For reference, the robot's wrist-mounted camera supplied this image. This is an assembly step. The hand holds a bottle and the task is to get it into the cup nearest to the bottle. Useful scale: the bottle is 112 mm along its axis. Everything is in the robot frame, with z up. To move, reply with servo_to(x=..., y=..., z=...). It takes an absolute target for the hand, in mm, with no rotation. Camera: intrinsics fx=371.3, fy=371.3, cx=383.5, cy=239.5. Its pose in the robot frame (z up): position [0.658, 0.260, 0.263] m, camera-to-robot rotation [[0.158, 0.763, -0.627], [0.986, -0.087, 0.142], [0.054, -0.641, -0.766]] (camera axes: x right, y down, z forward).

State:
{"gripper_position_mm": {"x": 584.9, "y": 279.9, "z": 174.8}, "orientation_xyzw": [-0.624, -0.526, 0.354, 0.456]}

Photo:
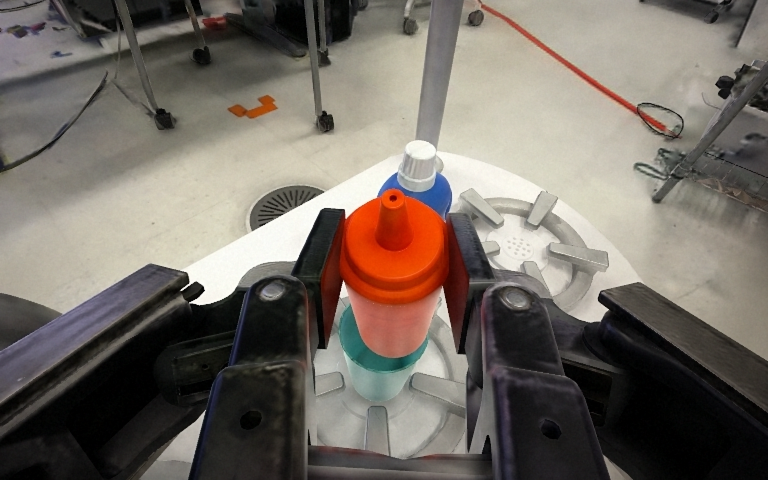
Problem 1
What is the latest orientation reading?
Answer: [-0.624, -0.526, 0.354, 0.456]
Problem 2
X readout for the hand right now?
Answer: 584.9
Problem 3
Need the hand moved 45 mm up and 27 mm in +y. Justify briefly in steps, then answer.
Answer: Now at {"x": 584.9, "y": 279.9, "z": 174.8}
Move by {"x": 0.0, "y": 27.0, "z": 45.0}
x: 584.9 + 0.0 = 584.9
y: 279.9 + 27.0 = 306.9
z: 174.8 + 45.0 = 219.8
Final answer: servo_to(x=584.9, y=306.9, z=219.8)
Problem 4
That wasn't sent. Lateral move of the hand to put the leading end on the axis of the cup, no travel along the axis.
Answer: servo_to(x=579.9, y=276.9, z=174.8)
